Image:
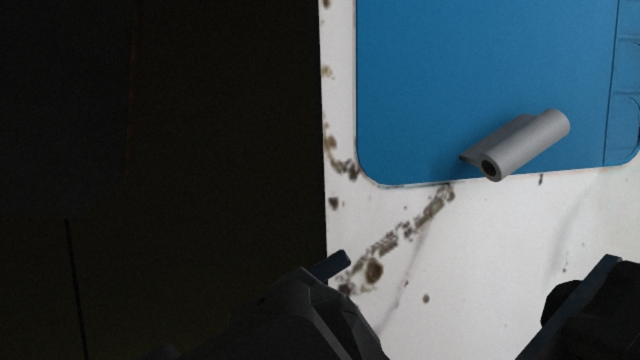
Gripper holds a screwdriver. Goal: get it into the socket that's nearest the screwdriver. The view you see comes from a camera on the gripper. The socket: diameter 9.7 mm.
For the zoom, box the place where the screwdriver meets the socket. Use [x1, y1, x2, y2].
[240, 70, 530, 360]
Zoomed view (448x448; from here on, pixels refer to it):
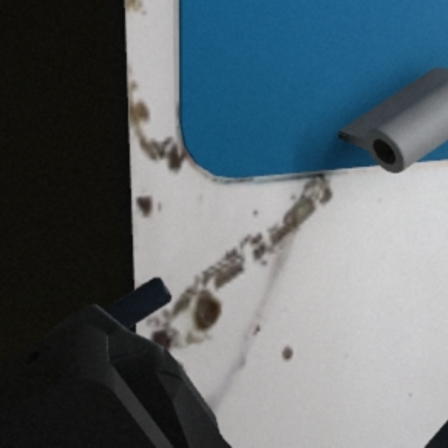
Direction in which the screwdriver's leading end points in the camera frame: [0.84, -0.54, -0.01]
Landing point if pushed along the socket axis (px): x=385, y=138
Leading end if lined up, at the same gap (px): x=169, y=298
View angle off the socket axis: 60°
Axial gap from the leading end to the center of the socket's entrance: 86.4 mm
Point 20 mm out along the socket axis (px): x=337, y=183
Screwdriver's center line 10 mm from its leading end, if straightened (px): x=138, y=306
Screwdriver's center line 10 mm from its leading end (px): x=137, y=305

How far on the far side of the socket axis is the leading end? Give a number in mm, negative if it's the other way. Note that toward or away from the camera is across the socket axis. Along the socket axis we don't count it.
-6.0
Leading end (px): x=166, y=287
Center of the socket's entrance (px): x=384, y=151
